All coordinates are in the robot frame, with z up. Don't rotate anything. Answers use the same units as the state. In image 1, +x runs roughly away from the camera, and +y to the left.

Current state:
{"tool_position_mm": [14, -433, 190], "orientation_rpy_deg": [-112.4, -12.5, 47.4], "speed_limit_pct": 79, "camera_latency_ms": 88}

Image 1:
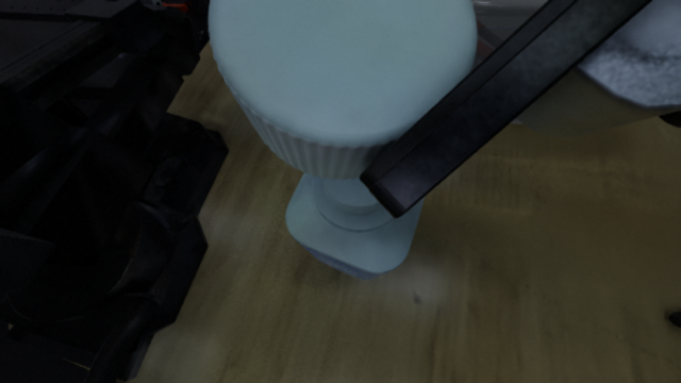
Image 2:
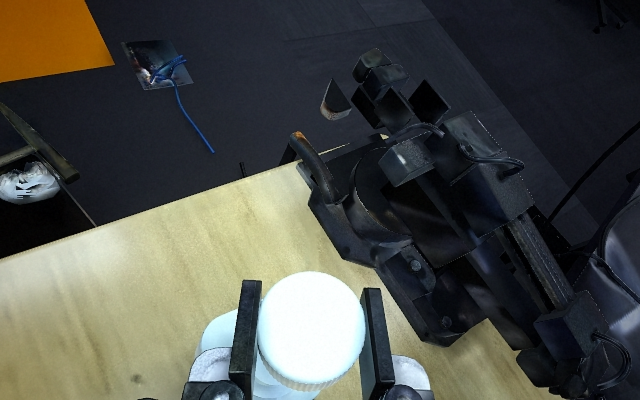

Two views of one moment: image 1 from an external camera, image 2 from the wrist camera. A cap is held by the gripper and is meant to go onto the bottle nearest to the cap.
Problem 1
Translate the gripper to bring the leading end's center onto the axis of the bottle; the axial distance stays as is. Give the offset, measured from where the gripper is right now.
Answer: [-1, -6, 0]

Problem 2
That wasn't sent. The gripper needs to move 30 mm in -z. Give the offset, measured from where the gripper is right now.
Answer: [0, 0, -30]
